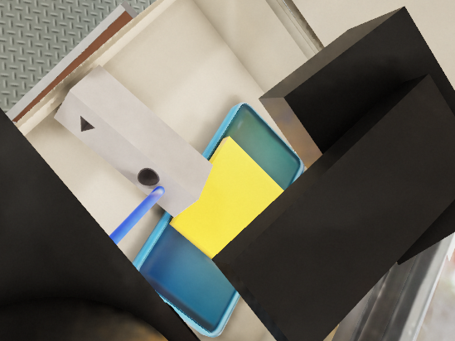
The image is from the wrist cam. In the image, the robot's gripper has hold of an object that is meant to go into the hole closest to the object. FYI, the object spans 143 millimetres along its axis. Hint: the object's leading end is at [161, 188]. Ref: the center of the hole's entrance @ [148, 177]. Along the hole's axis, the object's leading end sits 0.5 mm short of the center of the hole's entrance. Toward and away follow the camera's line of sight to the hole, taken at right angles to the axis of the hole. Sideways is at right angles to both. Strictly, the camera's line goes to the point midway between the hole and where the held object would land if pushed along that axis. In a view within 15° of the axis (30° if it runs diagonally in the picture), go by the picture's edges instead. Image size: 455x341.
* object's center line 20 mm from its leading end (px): [142, 208]
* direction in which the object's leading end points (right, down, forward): [0.54, -0.58, 0.61]
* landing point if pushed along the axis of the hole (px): [161, 188]
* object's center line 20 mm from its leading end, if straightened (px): [149, 211]
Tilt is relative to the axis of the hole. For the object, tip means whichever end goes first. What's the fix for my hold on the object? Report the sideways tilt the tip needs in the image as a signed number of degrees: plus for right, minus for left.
-11°
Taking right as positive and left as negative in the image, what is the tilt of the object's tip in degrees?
11°
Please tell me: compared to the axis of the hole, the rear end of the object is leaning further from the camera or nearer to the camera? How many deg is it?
further, 5 deg
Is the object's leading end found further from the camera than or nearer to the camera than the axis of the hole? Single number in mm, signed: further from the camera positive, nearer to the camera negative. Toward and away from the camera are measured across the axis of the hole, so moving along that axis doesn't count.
1.7
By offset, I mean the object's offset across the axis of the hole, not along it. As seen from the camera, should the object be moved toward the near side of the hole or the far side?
near
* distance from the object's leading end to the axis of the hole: 9.8 mm
